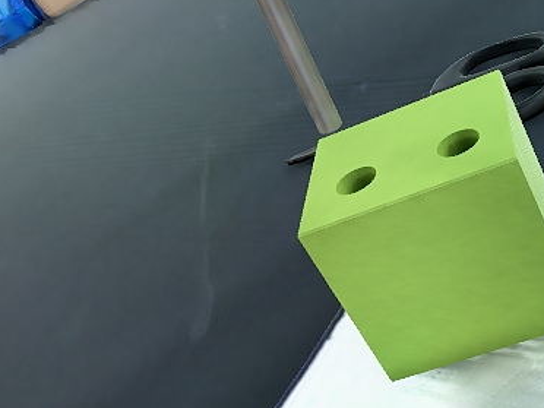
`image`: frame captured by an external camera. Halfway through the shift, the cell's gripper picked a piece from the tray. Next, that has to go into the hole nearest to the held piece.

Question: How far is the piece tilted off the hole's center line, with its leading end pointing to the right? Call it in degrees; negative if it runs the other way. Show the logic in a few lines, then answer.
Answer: Leading end at [330, 127]
10 mm back along its center line: [310, 84]
If it were straight, that would be at [307, 86]
The difference has a component of 3.9 px to the right
At about 5.13 px/mm, that's 3.9 / 5.13 = 0.8 mm
Its top leans asin(0.8 / 10) = 5° that way, so its leading end points to the left
So: -5
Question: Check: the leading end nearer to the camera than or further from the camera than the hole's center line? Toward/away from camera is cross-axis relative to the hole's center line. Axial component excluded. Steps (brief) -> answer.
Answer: Leading end at [330, 127], hole at [356, 180]
Gap along the axis ≈ 11.3 mm
Pushed straight in, it lands at [355, 170]
Its miss has a component of 8.7 px further from the camera
Scale that way ≈ 2.26 px/mm
Offset = 8.7 / 2.26 = 3.8 mm
So: further
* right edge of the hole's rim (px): [375, 169]
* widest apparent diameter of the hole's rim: 45 px
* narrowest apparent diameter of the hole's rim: 21 px
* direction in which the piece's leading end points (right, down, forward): [0.36, 0.81, 0.46]
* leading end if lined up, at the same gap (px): [330, 136]
